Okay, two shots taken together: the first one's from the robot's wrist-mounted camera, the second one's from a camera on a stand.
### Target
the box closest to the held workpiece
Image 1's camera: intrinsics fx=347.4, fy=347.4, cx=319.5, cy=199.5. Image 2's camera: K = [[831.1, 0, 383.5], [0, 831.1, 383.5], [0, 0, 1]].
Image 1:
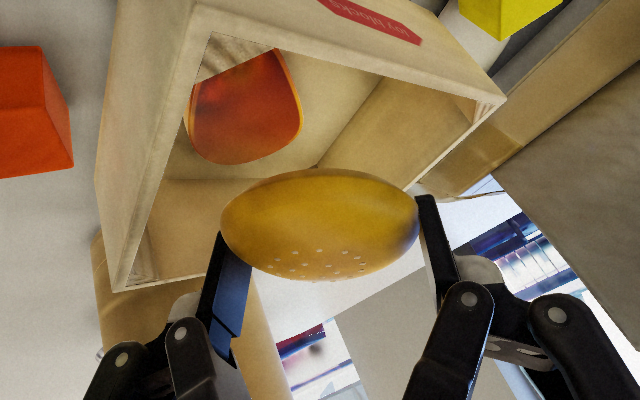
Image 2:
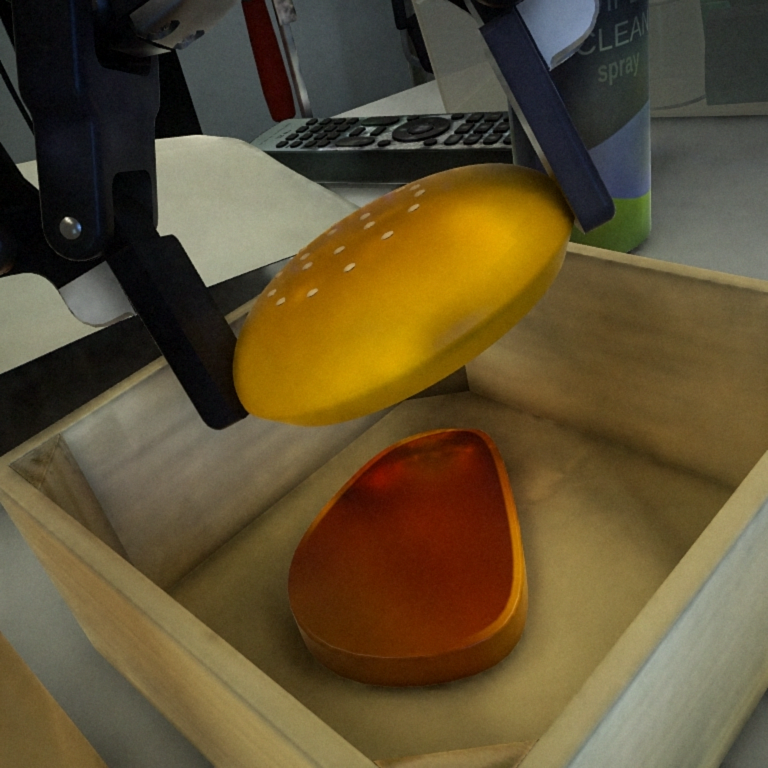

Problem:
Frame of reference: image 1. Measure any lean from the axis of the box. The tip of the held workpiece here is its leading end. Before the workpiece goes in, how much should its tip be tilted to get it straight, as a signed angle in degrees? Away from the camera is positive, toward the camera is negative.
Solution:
-8°
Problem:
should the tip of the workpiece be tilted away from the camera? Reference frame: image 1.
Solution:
no
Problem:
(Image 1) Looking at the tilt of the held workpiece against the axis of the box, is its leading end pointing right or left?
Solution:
Right
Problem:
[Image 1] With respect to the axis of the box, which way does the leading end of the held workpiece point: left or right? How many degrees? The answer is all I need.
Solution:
20 deg right
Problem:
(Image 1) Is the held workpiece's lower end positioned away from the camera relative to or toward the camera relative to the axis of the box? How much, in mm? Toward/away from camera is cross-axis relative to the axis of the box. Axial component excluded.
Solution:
6.7 mm toward
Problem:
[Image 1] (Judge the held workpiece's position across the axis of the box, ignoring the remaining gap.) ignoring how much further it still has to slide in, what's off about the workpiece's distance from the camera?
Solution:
it's too close
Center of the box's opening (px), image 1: (309, 196)
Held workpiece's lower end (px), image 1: (320, 217)
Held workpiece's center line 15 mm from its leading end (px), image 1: (322, 253)
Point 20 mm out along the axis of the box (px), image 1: (328, 237)
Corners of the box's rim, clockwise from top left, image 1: (211, 23), (494, 105), (338, 248), (124, 287)
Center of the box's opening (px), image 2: (418, 393)
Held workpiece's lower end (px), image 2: (407, 317)
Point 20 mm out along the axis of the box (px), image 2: (400, 307)
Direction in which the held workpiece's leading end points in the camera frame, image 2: [0.51, 0.77, 0.39]
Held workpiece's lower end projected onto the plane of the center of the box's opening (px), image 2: (419, 373)
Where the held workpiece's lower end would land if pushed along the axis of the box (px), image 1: (306, 189)
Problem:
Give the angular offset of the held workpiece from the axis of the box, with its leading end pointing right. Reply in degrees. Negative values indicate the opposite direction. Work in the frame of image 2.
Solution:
19
